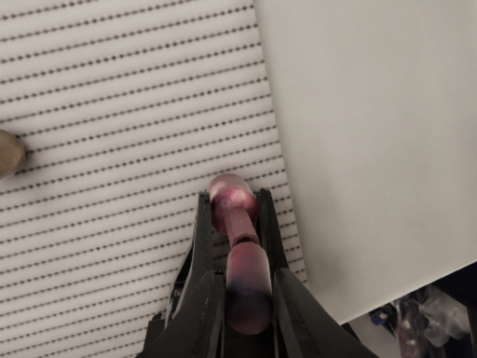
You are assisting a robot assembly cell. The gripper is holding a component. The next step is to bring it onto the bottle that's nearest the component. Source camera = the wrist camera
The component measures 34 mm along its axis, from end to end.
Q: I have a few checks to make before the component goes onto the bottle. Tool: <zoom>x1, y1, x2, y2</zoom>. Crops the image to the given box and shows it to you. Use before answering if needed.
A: <zoom>170, 190, 320, 340</zoom>
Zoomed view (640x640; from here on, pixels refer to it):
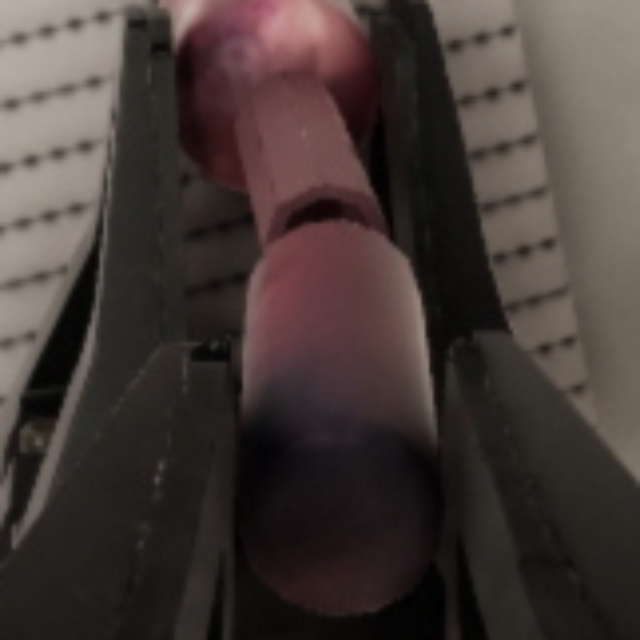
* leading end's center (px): (332, 300)
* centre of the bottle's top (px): (326, 241)
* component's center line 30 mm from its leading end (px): (339, 493)
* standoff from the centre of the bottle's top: 6.3 mm
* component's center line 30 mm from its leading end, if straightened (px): (407, 527)
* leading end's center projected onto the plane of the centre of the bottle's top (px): (321, 265)
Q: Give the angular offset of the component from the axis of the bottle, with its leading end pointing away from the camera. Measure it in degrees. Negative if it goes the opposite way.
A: 8
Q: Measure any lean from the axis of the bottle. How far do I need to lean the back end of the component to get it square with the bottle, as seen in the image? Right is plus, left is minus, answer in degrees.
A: 7°
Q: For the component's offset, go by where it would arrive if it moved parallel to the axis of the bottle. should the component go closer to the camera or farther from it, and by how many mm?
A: closer to the camera, 2.3 mm
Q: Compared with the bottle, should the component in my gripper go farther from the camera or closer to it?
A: It should go closer to the camera.
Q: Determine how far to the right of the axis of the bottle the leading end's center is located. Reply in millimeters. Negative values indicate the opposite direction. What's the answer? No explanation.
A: -1.2
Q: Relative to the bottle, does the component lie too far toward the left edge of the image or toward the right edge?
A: It lies too far toward the left edge.
